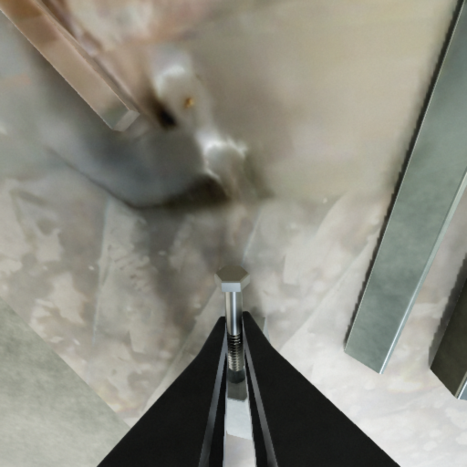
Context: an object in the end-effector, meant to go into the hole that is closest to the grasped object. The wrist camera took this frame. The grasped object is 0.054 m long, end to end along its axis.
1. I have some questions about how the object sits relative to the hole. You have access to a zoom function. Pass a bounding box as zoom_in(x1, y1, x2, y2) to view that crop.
zoom_in(190, 300, 290, 400)
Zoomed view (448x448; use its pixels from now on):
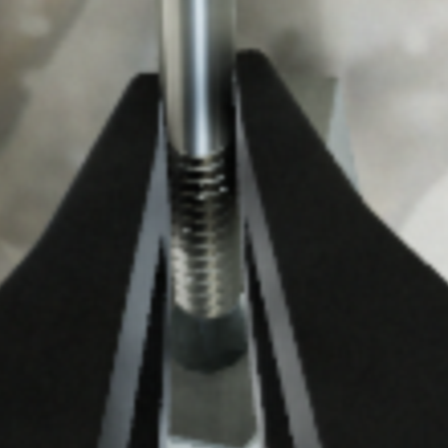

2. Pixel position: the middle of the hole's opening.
[211, 327]

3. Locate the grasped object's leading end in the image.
[208, 291]

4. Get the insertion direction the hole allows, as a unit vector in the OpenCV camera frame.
[0.20, 0.92, 0.34]

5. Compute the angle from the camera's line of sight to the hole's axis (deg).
40 degrees

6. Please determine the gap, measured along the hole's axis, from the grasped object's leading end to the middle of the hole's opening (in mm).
3.0 mm

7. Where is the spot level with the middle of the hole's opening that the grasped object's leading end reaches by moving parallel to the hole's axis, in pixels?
[213, 310]

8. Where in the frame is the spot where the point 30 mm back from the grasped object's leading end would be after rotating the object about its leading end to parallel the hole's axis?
[150, 80]

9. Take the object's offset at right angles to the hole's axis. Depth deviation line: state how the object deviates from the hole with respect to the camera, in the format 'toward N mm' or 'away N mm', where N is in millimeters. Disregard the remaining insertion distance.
away 1.9 mm

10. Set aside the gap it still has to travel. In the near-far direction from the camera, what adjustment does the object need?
Move it nearer the camera.

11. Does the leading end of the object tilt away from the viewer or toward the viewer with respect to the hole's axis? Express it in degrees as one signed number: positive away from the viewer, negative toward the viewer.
4

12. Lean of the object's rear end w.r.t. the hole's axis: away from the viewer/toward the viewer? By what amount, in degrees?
Toward, 4 degrees

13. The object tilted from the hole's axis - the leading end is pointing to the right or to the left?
Left

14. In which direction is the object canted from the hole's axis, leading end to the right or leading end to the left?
Left

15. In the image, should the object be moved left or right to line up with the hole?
Left
